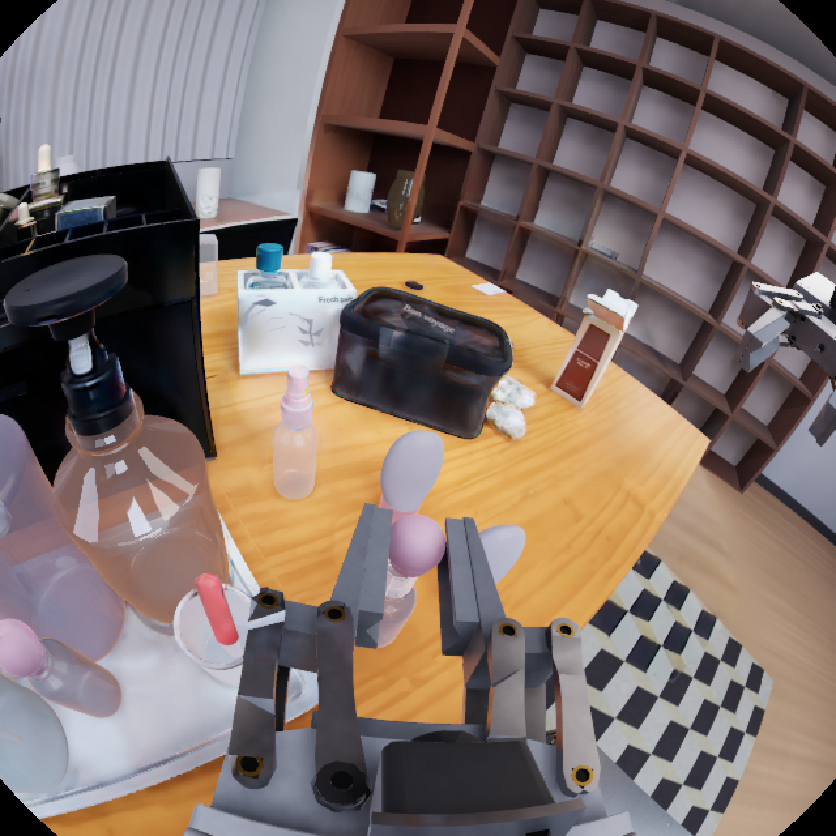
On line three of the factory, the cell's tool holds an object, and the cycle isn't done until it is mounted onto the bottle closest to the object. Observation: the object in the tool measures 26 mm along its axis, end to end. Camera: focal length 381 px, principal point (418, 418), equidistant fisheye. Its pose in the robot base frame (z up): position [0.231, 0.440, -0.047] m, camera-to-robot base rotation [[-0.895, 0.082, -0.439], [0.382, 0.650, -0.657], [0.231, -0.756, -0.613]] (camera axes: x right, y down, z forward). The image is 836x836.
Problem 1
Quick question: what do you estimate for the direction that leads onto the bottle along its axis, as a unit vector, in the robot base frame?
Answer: [0.00, 0.00, -1.00]
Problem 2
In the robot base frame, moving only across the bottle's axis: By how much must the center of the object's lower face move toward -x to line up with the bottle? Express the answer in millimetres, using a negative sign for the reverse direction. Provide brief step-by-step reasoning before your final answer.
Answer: Move to the right ≈ -2.9 mm, along [-0.74, 0.67, 0.00]
Move away from the viewer ≈ -1.9 mm, along [-0.67, -0.74, 0.00]
x: -2.9 × -0.74 + -1.9 × -0.67 = 3.4 mm
So: -3.4
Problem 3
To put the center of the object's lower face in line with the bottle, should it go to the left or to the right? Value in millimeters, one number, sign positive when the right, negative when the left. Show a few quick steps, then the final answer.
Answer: Leading end at (410, 558), bottle at (401, 562)
Gap along the axis ≈ 3.7 mm
Pushed straight on, it lands at (408, 562)
Its miss has a component of 6.5 px to the right
Scale that way ≈ 2.21 px/mm
Offset = 6.5 / 2.21 = 2.9 mm
So: -2.9
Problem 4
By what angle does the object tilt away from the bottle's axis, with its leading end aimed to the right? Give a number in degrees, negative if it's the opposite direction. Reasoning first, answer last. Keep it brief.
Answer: Leading end at (410, 558)
20 mm back along its center line: (418, 535)
If it were straight, that would be at (421, 534)
The difference has a component of 2.7 px to the left
At about 2.47 px/mm, that's 2.7 / 2.47 = 1.1 mm
Its rear end leans asin(1.1 / 20) = 3° that way, so its leading end points to the right
So: +3
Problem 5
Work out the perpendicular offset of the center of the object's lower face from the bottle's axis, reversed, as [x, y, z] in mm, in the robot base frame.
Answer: [3.5, -0.6, 0.0]
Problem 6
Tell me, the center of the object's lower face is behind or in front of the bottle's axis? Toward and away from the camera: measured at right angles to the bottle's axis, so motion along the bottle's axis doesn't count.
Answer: behind
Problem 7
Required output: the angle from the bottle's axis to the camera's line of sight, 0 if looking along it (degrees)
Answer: 31°
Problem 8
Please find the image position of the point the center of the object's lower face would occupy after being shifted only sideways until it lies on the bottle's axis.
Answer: (403, 559)
